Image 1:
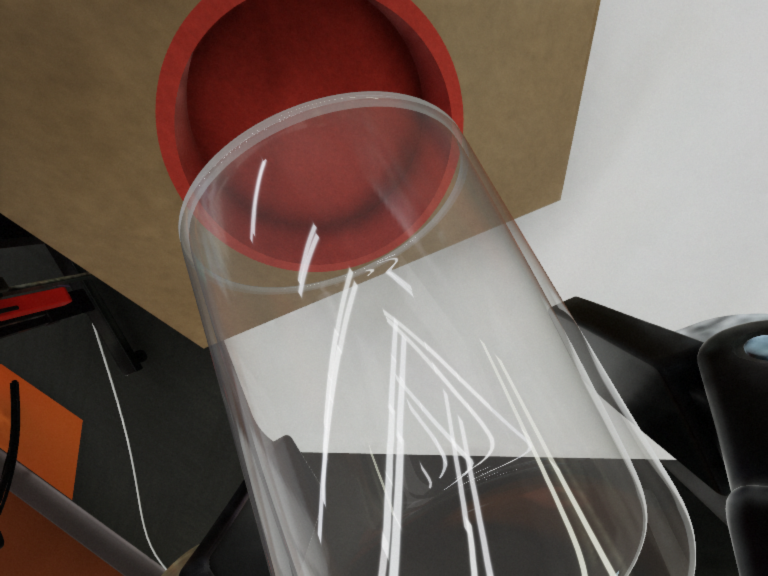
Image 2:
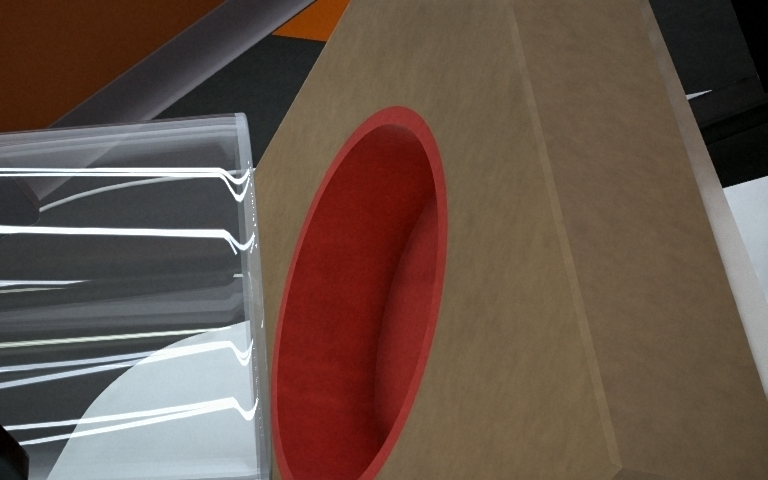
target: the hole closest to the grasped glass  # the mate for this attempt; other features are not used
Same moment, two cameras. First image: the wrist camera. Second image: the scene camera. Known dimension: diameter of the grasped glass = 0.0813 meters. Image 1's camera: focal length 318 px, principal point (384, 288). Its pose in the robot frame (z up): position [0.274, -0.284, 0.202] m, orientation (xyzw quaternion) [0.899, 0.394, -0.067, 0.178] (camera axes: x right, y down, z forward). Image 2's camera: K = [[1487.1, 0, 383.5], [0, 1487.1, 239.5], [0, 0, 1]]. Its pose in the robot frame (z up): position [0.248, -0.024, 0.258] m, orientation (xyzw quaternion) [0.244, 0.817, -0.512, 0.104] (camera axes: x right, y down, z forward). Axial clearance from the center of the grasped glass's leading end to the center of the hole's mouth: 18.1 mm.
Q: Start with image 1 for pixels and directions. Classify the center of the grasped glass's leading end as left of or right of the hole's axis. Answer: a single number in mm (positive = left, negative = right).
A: 3.4
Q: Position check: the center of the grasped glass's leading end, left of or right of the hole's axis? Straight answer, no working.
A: Left
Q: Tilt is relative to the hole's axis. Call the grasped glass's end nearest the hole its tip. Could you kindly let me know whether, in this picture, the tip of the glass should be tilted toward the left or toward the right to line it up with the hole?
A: The tip should be tilted toward the right.
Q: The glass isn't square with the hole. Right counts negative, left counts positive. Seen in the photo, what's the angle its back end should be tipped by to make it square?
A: 3°
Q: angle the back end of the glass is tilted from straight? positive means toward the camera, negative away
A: -23°
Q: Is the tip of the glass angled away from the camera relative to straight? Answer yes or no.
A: no
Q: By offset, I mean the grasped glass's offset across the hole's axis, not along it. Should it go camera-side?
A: Yes.
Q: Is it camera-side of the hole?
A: No.
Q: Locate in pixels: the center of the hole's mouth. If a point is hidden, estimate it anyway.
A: (330, 165)
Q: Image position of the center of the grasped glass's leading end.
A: (338, 220)
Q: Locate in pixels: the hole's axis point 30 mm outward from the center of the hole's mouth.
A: (350, 218)
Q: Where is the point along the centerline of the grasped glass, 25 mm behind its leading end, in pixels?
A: (370, 294)
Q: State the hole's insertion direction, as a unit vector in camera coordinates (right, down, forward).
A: [-0.29, -0.70, 0.65]
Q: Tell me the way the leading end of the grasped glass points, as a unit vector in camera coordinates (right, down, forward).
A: [-0.39, -0.87, 0.30]
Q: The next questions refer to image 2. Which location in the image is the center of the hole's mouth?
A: (349, 307)
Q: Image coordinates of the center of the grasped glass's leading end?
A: (258, 298)
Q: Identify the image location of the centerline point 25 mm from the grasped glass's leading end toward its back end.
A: (143, 307)
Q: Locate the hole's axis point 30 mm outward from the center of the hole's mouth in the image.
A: (220, 279)
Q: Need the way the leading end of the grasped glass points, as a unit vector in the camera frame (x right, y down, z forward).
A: [0.99, -0.07, 0.11]
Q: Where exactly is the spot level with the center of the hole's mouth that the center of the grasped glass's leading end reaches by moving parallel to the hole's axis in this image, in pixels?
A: (333, 314)
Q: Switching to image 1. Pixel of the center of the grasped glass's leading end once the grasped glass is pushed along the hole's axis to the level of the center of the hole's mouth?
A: (328, 190)
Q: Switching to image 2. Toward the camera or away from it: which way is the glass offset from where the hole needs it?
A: Away
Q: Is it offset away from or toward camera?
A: Away
